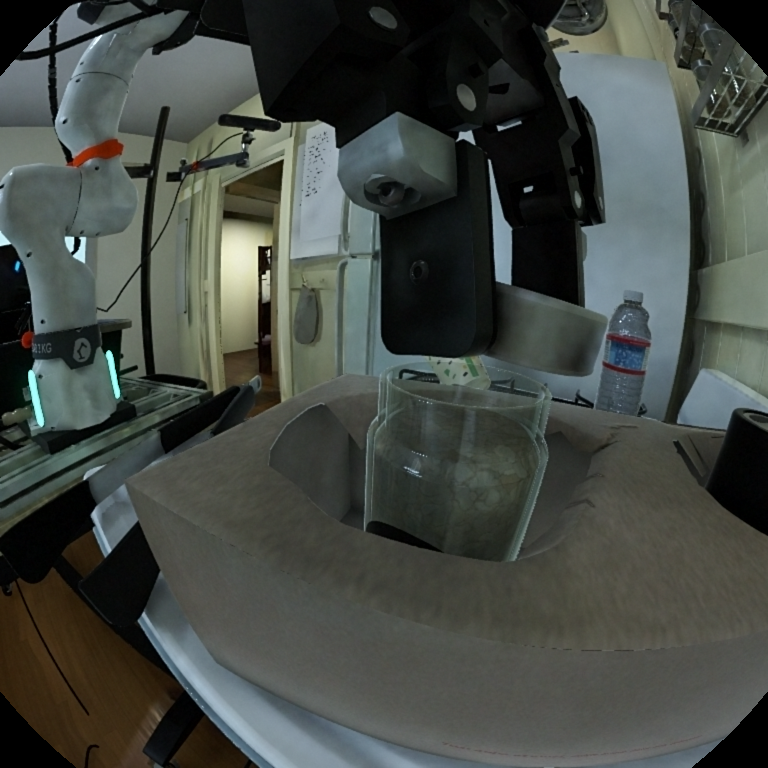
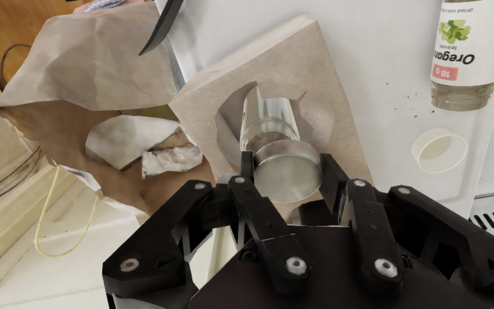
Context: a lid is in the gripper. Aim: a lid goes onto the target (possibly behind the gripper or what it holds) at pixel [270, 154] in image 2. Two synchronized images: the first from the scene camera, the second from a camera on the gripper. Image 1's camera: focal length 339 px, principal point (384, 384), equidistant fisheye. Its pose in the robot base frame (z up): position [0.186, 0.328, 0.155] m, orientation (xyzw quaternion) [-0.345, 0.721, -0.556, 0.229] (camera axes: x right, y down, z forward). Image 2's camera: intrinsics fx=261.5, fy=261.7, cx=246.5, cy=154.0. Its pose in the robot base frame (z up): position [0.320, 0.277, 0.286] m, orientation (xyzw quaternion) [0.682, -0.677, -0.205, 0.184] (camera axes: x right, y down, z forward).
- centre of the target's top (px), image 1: (466, 379)
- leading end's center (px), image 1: (502, 340)
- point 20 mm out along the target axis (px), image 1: (475, 289)
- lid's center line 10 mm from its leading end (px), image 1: (513, 299)
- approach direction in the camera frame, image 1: [-0.05, 0.96, 0.28]
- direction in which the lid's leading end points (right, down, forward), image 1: [-0.18, 0.91, 0.36]
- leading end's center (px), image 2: (285, 166)
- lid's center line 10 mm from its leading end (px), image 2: (286, 177)
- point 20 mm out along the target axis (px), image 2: (272, 172)
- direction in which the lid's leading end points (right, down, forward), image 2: [-0.01, -0.66, 0.76]
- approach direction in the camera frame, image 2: [0.03, -0.53, 0.85]
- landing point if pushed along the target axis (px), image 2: (283, 158)
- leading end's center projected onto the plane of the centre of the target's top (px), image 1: (497, 377)
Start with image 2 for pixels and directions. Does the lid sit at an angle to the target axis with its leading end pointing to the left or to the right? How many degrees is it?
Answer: 1 degree left
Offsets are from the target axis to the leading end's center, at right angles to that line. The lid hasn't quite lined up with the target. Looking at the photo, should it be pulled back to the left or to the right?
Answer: It should be pulled back to the left.
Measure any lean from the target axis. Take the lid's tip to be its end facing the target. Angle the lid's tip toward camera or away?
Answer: away
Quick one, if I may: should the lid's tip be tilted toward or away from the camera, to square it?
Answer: Away
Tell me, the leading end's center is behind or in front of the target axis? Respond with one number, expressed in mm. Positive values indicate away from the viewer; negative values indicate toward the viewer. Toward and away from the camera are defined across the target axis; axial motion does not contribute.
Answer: 4.4
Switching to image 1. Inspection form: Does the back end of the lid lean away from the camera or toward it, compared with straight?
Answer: The back end leans 3° toward the camera.
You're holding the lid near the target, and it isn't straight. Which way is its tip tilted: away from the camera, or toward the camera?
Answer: away
